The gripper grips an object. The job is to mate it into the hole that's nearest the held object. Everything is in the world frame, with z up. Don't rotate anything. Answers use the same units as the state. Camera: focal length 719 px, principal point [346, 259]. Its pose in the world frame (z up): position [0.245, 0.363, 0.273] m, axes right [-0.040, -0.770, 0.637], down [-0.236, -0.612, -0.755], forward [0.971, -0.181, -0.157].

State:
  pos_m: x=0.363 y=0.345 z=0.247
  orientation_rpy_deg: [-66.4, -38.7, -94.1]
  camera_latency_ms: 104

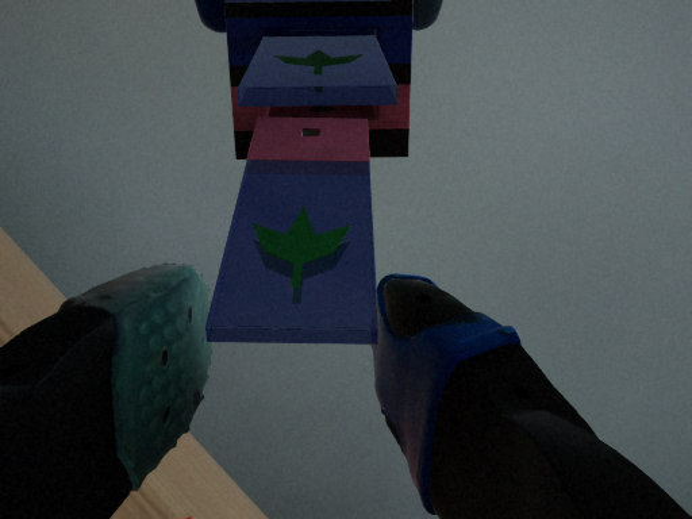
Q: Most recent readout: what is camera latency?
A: 104 ms
